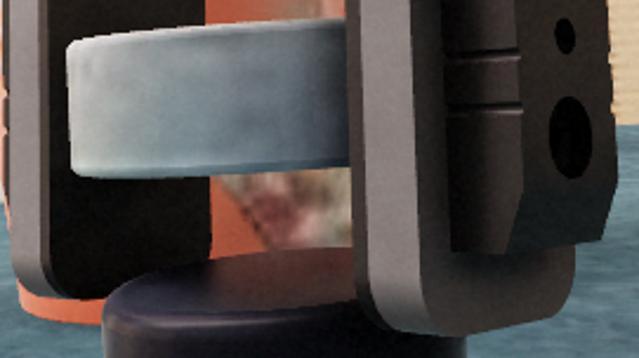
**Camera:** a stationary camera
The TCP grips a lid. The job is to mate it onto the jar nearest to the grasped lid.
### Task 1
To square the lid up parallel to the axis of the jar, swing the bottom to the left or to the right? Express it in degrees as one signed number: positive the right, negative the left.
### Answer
1
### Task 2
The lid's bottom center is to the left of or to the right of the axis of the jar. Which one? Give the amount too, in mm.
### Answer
1.1 mm right
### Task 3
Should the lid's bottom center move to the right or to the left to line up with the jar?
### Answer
Left
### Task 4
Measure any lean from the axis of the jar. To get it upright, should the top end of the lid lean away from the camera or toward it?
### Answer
toward
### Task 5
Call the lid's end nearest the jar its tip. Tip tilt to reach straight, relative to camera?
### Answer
3° away from the camera.
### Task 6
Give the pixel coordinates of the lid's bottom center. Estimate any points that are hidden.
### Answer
(282, 159)
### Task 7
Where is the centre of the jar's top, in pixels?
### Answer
(279, 276)
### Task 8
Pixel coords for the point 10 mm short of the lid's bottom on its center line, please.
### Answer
(275, 55)
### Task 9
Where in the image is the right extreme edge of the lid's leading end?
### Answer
(489, 146)
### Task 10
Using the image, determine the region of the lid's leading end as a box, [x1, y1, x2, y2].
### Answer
[71, 144, 491, 178]
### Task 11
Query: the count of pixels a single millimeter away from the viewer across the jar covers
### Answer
1.9
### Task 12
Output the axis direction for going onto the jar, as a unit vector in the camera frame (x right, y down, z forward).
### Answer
[0.08, 0.99, -0.09]
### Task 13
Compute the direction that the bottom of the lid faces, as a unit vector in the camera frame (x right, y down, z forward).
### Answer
[0.06, 0.99, -0.13]
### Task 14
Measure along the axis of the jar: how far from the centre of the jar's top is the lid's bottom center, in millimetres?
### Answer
11.1 mm
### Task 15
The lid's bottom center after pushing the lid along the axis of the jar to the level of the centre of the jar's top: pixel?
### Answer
(291, 276)
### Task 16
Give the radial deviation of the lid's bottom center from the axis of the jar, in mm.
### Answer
1.5
